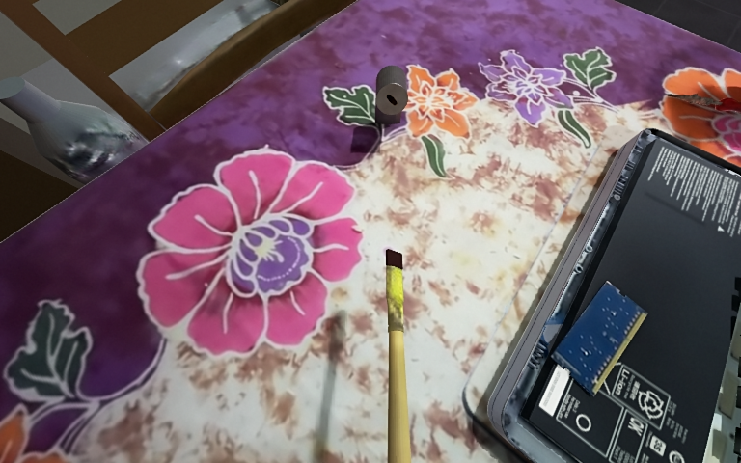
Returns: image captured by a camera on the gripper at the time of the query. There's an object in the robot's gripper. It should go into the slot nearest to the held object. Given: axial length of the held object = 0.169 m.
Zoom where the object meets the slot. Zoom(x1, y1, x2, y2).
zoom(270, 50, 600, 380)
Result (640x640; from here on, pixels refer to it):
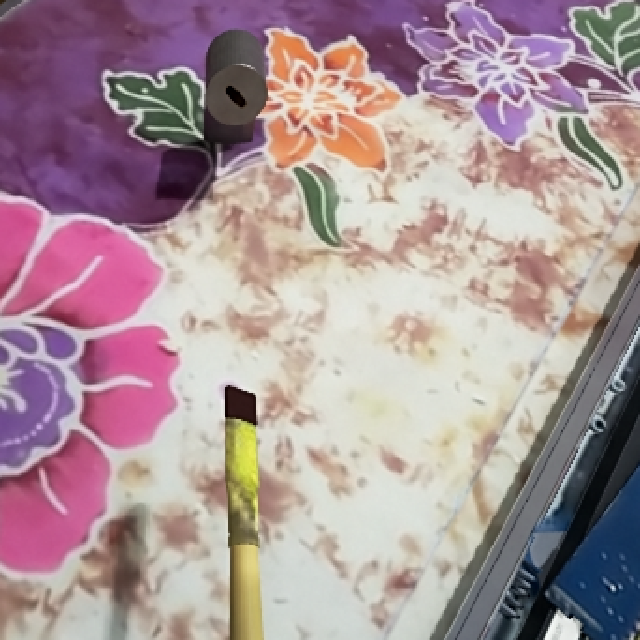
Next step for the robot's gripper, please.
Shift the object 2 mm right and 3 mm closer to the camera. Then guide it straight in.
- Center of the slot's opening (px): (236, 96)
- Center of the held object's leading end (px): (240, 390)
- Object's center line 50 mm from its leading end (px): (245, 590)
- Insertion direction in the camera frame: [0.02, -0.84, 0.55]
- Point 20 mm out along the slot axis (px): (237, 124)
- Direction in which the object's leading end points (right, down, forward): [0.03, -0.83, 0.55]
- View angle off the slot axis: 29.8°
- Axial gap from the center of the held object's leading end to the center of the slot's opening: 139 mm
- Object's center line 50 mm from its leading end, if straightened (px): (246, 590)
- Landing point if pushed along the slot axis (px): (231, 104)
